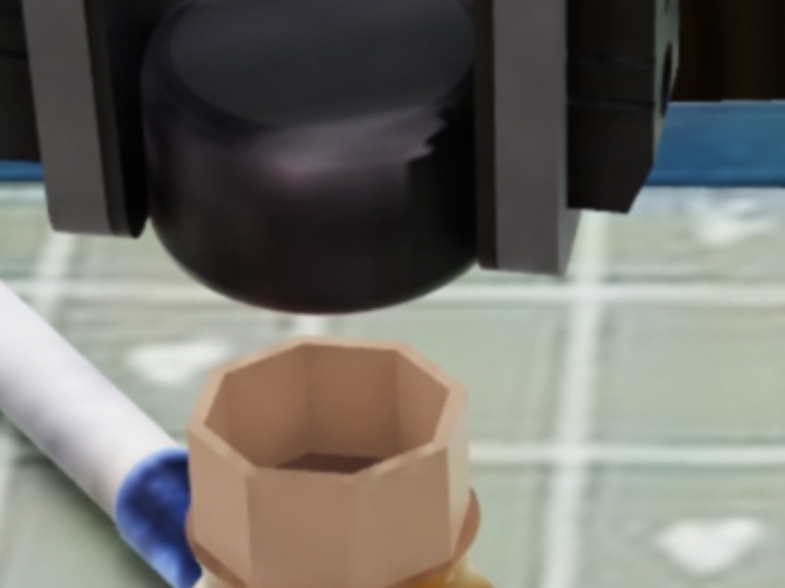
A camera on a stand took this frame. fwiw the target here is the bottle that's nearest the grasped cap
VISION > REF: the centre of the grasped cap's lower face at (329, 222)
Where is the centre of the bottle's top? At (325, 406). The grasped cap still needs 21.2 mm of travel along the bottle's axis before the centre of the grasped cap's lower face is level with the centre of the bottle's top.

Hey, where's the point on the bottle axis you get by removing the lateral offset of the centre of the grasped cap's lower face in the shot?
(313, 194)
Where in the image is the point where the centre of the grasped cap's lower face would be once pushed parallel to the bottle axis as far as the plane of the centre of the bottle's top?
(340, 434)
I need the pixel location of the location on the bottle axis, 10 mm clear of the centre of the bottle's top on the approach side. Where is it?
(320, 308)
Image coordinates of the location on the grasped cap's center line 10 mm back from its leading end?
(326, 121)
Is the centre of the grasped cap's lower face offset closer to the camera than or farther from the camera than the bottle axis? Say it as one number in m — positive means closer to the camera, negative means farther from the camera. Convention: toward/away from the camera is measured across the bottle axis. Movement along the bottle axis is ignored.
0.0046
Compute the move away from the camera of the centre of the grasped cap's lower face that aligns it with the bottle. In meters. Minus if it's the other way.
0.0046
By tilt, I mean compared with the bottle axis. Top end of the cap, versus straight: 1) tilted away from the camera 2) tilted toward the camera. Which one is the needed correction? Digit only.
1
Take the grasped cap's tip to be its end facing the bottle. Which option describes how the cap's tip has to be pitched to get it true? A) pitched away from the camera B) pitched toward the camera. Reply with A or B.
B
